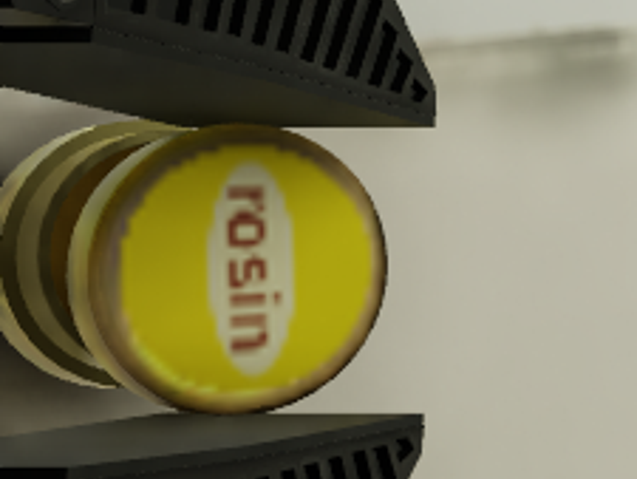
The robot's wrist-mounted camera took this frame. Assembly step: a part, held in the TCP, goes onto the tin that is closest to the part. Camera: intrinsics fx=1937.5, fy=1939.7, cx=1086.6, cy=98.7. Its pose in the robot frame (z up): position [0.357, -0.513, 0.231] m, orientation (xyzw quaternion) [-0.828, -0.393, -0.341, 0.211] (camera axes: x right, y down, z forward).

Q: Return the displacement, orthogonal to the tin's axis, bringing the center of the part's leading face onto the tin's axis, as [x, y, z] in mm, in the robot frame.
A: [-1.9, 1.2, 0.0]
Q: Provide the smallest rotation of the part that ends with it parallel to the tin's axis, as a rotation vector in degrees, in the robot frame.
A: [-4, 2, 0]
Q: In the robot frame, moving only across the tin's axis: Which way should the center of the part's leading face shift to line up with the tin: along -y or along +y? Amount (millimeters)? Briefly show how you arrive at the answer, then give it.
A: Move toward the bottom of the picture ≈ -2.2 mm, along [0.80, -0.60, 0.00]
Move to the far side ≈ -0.2 mm, along [0.60, 0.80, 0.00]
y: -2.2 × -0.6 + -0.2 × 0.8 = 1.2 mm
=> +y, 1.2 mm
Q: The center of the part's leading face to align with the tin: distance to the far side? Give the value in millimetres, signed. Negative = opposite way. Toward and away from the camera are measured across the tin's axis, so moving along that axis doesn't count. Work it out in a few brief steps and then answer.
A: Leading end at (221, 269), tin at (169, 251)
Gap along the axis ≈ 13.0 mm
Pushed straight on, it lands at (171, 271)
Its miss has a component of 1.7 px to the far side
Scale that way ≈ 9.37 px/mm
Offset = 1.7 / 9.37 = 0.2 mm
=> -0.2
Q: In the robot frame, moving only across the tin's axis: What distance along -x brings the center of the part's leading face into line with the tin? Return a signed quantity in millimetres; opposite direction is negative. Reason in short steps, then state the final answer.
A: Move toward the bottom of the picture ≈ -2.2 mm, along [0.80, -0.60, 0.00]
Move to the far side ≈ -0.2 mm, along [0.60, 0.80, 0.00]
x: -2.2 × 0.8 + -0.2 × 0.6 = -1.9 mm
=> 1.9
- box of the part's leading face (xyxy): [68, 127, 361, 413]
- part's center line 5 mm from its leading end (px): (239, 268)
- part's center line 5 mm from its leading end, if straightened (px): (242, 268)
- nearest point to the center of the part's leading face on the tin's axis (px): (219, 248)
